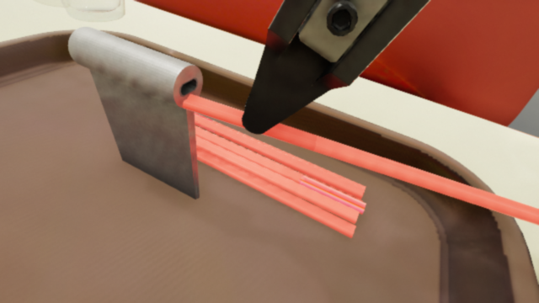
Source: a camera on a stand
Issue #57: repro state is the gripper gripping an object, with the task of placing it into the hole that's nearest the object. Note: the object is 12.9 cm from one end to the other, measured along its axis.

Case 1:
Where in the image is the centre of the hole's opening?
[189, 87]

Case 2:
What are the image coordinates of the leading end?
[187, 100]

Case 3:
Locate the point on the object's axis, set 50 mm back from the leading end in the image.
[335, 150]

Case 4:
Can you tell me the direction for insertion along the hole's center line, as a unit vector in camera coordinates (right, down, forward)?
[-0.88, -0.38, 0.27]

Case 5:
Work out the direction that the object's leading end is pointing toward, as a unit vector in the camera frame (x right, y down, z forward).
[-0.95, -0.31, 0.00]

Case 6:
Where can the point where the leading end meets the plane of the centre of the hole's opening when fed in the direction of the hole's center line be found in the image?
[183, 99]

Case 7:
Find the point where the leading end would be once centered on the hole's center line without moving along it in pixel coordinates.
[192, 88]

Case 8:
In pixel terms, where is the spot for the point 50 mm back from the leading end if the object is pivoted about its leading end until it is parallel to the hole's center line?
[336, 162]

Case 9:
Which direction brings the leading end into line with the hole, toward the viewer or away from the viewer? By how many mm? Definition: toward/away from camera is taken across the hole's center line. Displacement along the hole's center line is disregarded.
away, 1 mm

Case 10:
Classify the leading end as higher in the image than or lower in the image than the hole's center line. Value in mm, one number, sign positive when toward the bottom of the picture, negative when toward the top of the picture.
+4

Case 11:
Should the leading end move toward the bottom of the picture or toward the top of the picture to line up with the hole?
up

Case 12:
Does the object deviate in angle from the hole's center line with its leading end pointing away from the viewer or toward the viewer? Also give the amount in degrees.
toward, 16.4°
